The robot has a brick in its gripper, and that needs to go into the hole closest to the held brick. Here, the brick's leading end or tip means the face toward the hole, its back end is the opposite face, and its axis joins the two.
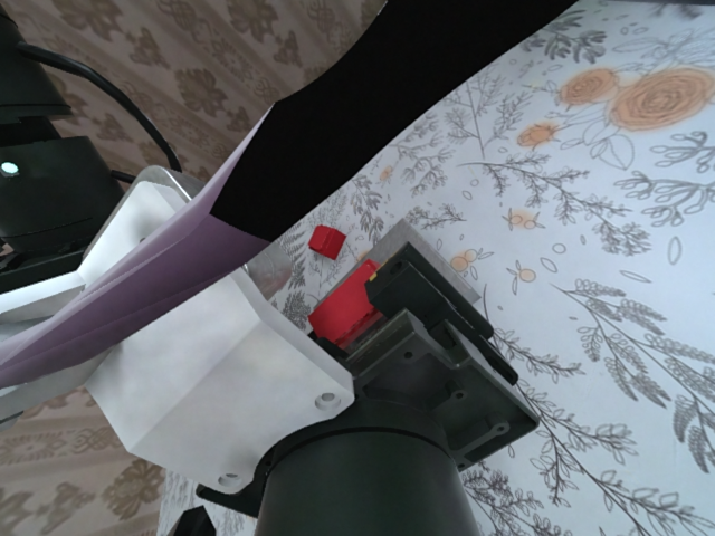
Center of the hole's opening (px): [371, 307]
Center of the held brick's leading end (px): [360, 306]
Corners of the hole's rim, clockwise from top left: [337, 316], [390, 265], [412, 296], [351, 349]
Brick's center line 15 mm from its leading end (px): [351, 306]
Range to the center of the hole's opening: 19.0 cm
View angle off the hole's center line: 38°
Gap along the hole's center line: 13 mm
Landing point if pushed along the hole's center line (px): [370, 309]
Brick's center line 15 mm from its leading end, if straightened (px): [347, 302]
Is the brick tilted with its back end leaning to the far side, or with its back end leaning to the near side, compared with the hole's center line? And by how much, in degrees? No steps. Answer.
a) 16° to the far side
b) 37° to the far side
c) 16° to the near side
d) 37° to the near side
c
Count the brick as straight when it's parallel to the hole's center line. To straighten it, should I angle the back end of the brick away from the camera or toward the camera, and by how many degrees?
Away from the camera, 16 degrees
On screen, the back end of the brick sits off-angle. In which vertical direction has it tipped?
Down
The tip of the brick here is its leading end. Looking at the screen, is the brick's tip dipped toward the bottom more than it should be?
No
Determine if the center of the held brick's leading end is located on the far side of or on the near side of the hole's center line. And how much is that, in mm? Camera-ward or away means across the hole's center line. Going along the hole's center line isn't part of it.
0 mm
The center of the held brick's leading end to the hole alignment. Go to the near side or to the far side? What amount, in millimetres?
0 mm
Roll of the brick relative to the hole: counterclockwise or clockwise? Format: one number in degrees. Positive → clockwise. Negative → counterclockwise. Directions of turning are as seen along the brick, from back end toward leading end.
-1
